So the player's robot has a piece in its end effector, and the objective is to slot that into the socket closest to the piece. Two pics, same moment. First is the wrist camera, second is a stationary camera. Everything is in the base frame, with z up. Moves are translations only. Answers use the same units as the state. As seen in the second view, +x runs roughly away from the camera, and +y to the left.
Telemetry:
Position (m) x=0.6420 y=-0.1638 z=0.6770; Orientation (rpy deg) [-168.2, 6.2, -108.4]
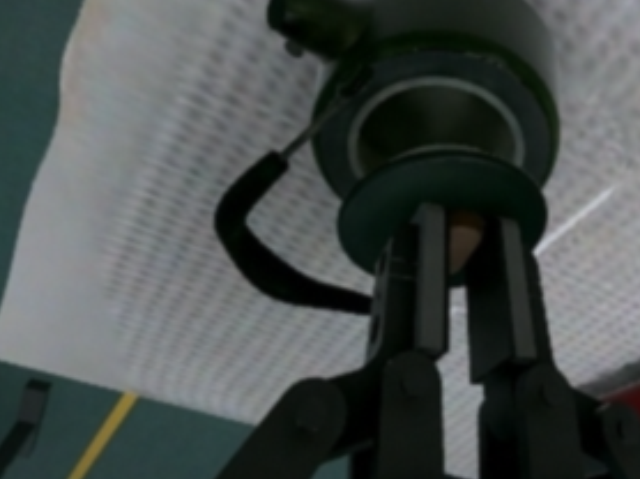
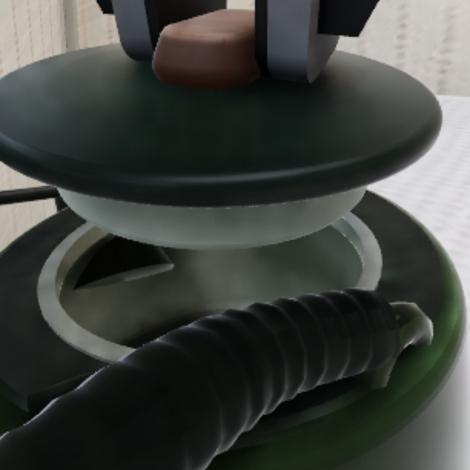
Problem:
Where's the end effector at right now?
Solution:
x=0.6420 y=-0.1638 z=0.6770
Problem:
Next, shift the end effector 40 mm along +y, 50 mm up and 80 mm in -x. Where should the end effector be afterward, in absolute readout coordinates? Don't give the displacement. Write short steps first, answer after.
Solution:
Now at x=0.6420 y=-0.1638 z=0.6770
Move by x=-0.0800 y=0.0400 z=0.0500
x: 0.6420 - 0.0800 = 0.5620
y: -0.1638 + 0.0400 = -0.1238
z: 0.6770 + 0.0500 = 0.7270
Final answer: x=0.5620 y=-0.1238 z=0.7270
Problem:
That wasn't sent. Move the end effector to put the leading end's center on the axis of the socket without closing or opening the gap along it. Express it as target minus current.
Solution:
x=0.0039 y=0.0026 z=0.0000
